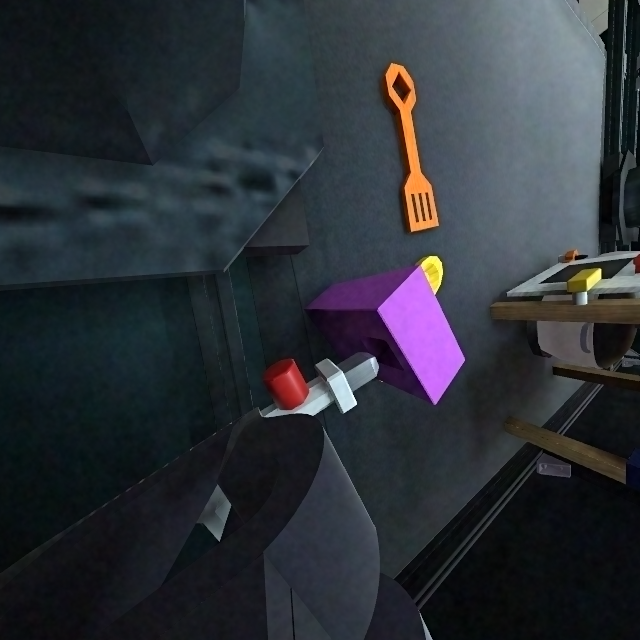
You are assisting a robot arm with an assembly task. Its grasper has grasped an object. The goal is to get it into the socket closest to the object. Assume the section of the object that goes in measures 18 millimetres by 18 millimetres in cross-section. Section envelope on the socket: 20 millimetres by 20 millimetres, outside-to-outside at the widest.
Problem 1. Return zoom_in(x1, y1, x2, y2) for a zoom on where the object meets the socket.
zoom_in(240, 260, 470, 490)
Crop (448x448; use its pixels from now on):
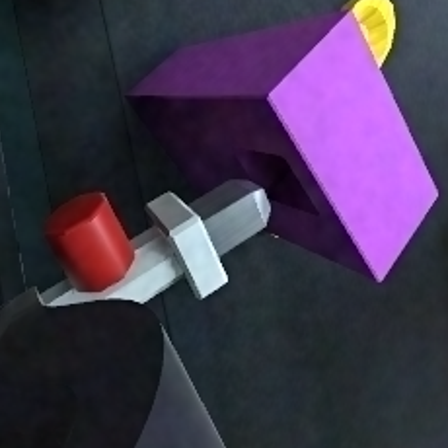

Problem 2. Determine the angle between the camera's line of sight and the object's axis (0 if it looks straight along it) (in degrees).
70 deg

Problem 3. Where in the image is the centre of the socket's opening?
[272, 179]

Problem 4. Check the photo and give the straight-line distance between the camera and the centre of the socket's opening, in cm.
10.3 cm

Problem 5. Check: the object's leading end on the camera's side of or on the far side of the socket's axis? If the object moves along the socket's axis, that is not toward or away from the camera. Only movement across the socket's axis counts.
camera's side

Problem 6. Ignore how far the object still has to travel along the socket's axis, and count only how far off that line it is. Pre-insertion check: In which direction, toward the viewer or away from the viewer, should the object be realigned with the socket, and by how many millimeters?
Away from the viewer, 2.7 mm

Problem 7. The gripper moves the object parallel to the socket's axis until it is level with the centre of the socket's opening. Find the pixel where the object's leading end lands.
[275, 176]

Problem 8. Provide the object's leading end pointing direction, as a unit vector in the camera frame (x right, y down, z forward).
[0.86, -0.45, 0.22]

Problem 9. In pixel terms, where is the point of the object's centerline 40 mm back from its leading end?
[114, 284]

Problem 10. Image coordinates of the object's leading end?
[260, 194]

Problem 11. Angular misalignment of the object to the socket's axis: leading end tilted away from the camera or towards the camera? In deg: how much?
away, 1 deg
